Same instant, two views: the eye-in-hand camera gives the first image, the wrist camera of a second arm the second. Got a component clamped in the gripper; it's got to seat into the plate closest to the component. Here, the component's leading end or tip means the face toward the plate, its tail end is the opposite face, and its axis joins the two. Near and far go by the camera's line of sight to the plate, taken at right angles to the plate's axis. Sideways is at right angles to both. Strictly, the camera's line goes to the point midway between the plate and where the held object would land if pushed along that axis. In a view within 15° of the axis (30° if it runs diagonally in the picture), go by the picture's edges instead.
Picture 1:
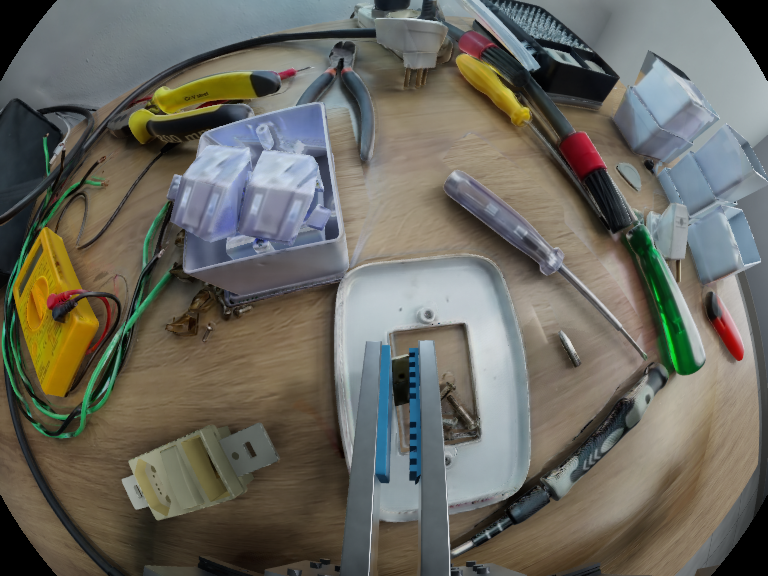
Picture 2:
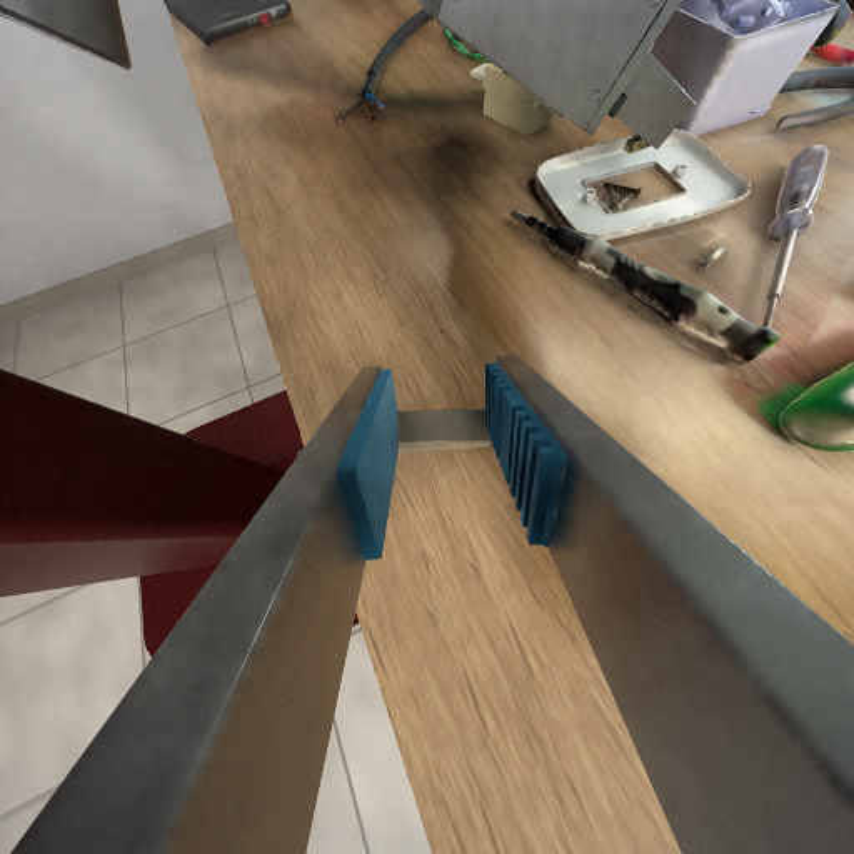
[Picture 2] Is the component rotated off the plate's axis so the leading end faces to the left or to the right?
right
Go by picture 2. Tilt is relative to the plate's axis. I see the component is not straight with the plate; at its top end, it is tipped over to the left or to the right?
It is tipped to the left.
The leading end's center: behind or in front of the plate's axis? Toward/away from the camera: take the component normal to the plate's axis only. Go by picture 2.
behind
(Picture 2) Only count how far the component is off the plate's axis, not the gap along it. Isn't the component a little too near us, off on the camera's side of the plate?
No
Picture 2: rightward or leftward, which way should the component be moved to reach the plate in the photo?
rightward
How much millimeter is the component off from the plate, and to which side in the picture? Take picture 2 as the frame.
8 mm to the left
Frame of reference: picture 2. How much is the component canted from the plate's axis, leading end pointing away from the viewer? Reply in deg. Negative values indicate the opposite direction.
5.2
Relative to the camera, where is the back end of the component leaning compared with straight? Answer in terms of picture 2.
Toward the camera
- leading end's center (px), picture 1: (400, 378)
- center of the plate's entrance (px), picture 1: (438, 387)
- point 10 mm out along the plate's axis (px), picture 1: (443, 388)
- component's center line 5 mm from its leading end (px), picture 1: (401, 380)
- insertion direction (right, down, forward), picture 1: [-0.03, 0.29, 0.96]
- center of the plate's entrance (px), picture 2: (637, 178)
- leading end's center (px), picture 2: (641, 146)
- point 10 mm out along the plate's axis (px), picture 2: (647, 161)
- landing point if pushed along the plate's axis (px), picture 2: (632, 162)
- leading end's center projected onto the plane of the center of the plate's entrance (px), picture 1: (399, 378)
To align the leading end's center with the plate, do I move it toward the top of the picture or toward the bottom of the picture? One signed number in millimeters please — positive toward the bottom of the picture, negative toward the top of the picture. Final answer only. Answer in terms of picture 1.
5
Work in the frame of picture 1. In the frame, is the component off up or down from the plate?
up
